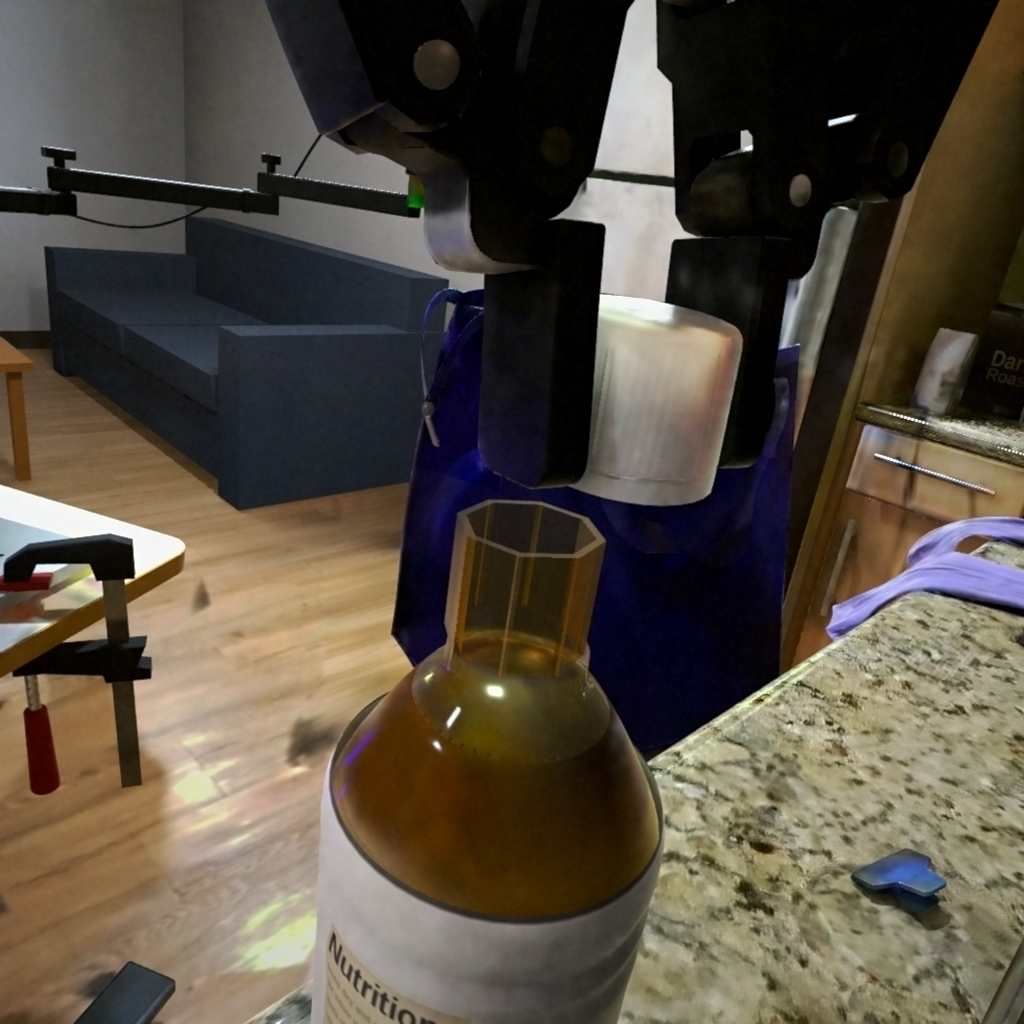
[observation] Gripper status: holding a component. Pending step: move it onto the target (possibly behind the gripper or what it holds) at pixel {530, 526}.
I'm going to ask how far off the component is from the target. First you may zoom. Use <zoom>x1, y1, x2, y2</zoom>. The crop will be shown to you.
<zoom>330, 190, 760, 620</zoom>
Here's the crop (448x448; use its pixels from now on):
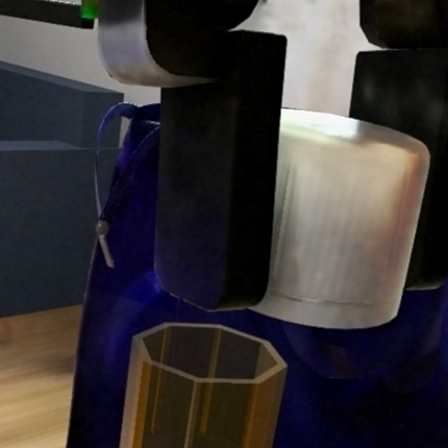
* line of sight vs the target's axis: 68°
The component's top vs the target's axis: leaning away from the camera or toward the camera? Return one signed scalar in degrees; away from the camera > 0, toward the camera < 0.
-3
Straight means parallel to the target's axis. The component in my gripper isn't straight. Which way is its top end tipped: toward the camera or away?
Toward the camera.
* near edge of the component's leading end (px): (301, 324)
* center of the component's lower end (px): (302, 287)
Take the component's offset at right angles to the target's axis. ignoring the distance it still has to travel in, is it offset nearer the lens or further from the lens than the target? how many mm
further from the lens, 3.7 mm
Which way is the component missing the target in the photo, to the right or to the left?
It's missing it to the right.
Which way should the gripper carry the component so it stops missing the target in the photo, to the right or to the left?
It should carry it to the left.
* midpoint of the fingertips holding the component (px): (301, 292)
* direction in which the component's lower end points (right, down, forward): [-0.14, 0.90, 0.41]
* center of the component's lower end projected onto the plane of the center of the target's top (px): (289, 356)
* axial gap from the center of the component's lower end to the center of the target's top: 11.9 mm
